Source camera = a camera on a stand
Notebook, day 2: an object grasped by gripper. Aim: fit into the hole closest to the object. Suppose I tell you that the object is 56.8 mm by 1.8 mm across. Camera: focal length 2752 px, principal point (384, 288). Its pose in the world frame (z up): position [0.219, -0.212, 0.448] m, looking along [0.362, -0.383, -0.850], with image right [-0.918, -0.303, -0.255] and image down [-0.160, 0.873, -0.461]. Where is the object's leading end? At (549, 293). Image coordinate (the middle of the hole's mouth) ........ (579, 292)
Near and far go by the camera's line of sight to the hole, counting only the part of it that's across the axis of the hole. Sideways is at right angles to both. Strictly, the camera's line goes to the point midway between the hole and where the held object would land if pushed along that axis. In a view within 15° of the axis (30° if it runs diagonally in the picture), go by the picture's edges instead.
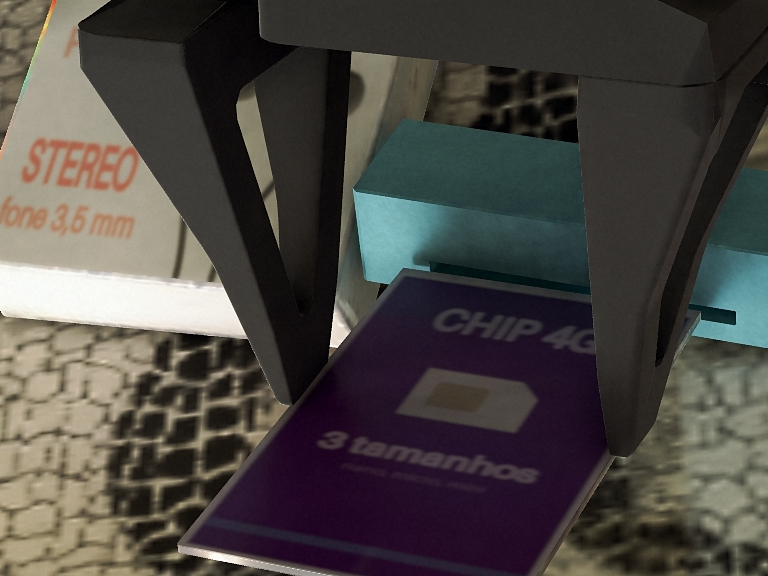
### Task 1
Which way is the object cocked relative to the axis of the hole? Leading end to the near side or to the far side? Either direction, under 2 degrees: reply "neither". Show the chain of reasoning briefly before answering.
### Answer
Leading end at (549, 293)
50 mm back along its center line: (444, 439)
If it were straight, that would be at (446, 465)
The difference has a component of 20.6 px to the near side
At about 4.22 px/mm, that's 20.6 / 4.22 = 4.9 mm
Its rear end leans asin(4.9 / 50) = 6° that way, so its leading end points to the far side
So: far side
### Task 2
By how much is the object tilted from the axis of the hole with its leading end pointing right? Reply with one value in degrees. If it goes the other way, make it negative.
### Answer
3
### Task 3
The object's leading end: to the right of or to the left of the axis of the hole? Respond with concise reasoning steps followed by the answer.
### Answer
Leading end at (549, 293), hole at (579, 292)
Gap along the axis ≈ 2.6 mm
Pushed straight in, it lands at (554, 284)
Its miss has a component of 25.8 px left
Scale that way ≈ 5.58 px/mm
Offset = 25.8 / 5.58 = 4.6 mm
So: left
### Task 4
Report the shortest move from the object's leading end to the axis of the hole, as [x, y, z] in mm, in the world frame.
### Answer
[-4.8, 0.4, -0.7]
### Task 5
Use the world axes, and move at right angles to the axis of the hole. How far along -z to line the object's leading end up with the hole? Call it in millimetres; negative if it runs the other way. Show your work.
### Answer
Move right ≈ 4.6 mm, along [-0.89, 0.20, -0.40]
Move to the far side ≈ -1.5 mm, along [0.45, 0.40, -0.80]
z: 4.6 × -0.4 + -1.5 × -0.8 = -0.6 mm
So: 0.6
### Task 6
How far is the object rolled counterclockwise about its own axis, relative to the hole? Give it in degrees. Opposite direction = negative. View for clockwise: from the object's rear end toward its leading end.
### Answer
1
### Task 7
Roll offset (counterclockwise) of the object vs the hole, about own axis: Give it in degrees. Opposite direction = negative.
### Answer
1
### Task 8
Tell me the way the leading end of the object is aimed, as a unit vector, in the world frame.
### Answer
[0.00, -0.84, -0.55]
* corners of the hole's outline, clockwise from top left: (429, 260), (735, 311), (736, 325), (430, 274)
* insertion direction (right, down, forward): [0.39, -0.57, 0.72]
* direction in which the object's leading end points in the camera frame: [0.39, -0.48, 0.78]
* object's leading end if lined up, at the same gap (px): (574, 301)
